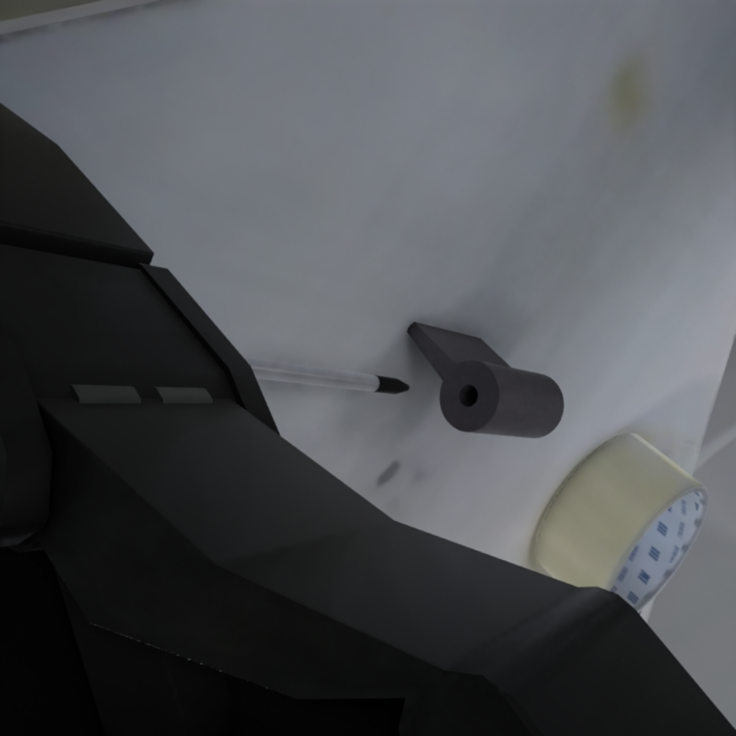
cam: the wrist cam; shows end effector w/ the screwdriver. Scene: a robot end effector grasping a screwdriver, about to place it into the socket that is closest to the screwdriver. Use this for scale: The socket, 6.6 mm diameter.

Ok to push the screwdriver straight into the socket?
No. Move the screwdriver 6.0 mm toward the camera. Then push it straight in.
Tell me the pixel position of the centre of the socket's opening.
(468, 395)
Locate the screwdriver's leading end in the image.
(407, 387)
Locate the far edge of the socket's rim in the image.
(459, 394)
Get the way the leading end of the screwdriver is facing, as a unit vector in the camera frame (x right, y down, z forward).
[0.65, 0.10, 0.75]
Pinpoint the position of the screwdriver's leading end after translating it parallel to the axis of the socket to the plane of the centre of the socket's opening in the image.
(451, 394)
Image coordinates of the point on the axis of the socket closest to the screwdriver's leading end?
(424, 389)
